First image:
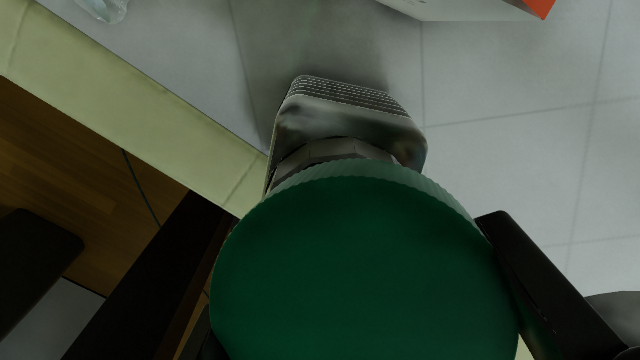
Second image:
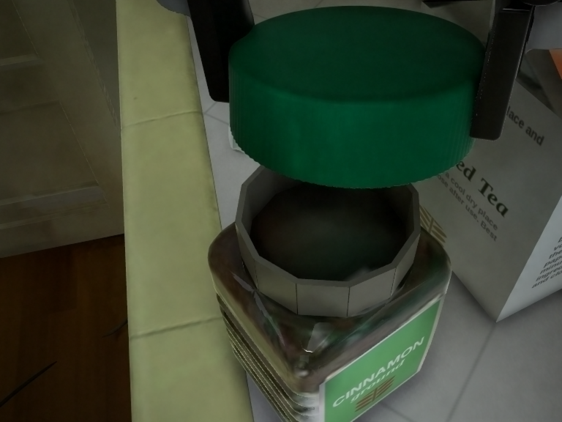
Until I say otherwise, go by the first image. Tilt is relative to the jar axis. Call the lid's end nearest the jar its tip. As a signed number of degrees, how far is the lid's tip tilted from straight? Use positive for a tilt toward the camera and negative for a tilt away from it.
-13.8°

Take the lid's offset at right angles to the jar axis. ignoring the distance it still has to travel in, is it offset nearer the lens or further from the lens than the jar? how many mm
nearer the lens, 5.8 mm

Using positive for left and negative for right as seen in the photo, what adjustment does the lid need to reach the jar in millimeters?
+3.3 mm

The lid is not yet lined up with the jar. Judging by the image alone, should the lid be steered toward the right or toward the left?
Toward the left

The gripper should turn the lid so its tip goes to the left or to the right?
So the tip goes to the left.
